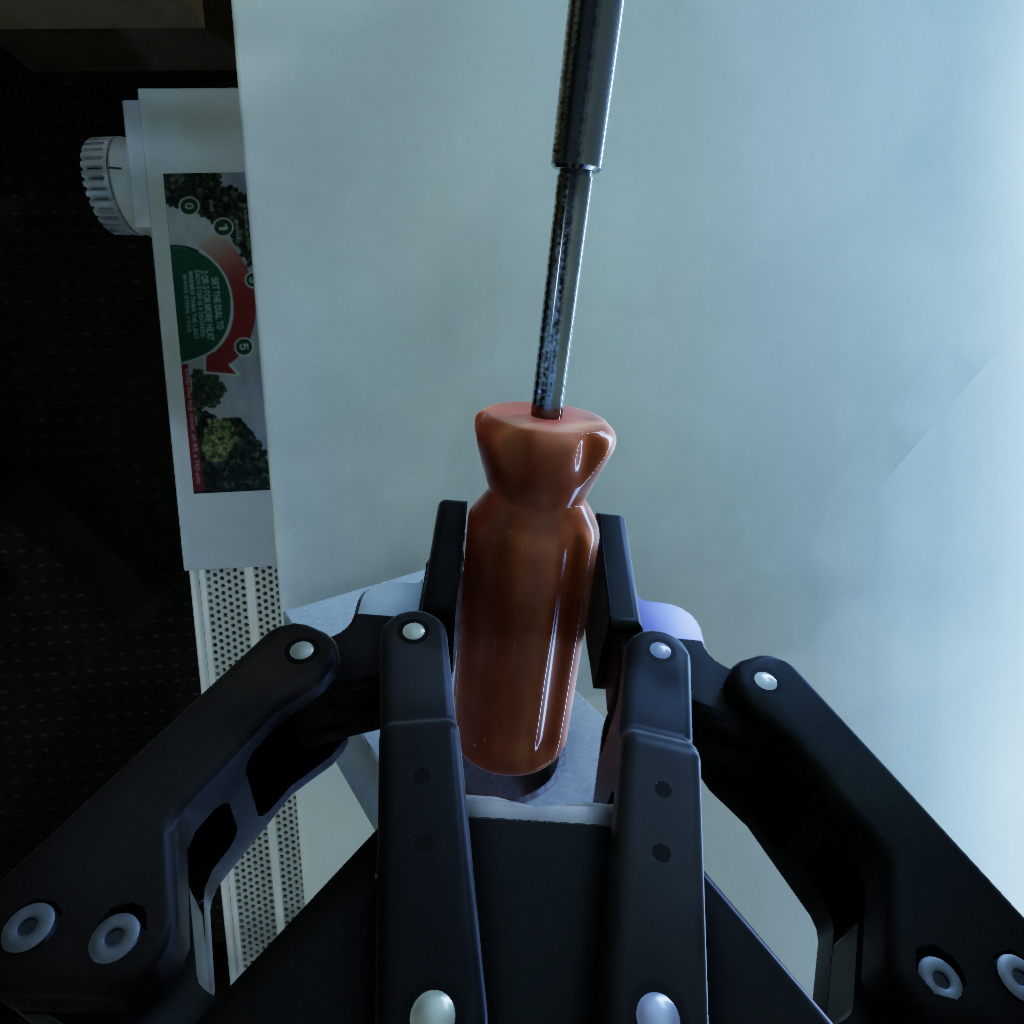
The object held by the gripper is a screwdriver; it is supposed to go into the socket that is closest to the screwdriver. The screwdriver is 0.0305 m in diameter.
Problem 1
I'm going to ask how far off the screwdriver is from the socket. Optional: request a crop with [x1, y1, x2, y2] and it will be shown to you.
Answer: [210, 280, 750, 820]
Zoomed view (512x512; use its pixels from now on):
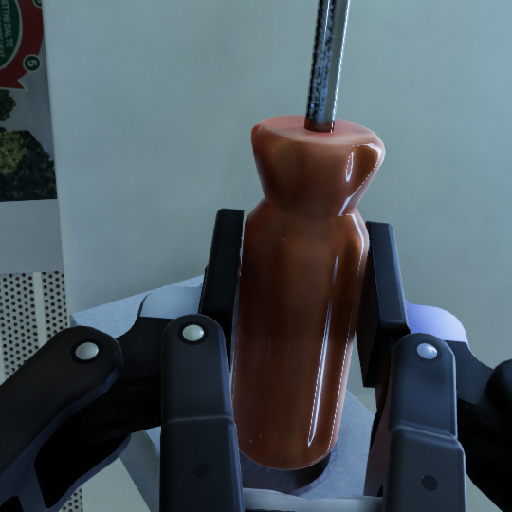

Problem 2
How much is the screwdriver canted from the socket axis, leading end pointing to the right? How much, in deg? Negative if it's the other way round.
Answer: 1.5

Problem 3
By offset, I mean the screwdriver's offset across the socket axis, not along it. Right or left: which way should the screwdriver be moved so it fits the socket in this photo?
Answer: left

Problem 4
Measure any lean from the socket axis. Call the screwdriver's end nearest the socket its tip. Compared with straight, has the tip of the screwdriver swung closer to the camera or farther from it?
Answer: closer

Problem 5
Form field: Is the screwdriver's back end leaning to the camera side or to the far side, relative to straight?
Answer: The back end leans 6.4° to the far side.

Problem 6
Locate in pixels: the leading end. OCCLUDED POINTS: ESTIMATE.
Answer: (281, 436)

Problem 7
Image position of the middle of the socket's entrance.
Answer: (274, 441)

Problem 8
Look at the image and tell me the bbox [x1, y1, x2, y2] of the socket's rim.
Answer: [216, 398, 330, 492]

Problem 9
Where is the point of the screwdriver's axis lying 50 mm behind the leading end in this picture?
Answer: (300, 276)

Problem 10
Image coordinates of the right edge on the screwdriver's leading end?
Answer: (331, 443)

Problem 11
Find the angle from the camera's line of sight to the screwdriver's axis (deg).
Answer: 48.0°

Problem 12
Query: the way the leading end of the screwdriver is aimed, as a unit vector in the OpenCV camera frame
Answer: [-0.10, 0.92, 0.38]

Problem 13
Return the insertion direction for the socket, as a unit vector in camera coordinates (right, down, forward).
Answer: [-0.11, 0.87, 0.49]

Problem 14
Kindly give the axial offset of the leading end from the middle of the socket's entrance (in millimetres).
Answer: 2.7 mm

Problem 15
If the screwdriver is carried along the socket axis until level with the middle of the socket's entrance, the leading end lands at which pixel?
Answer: (280, 442)
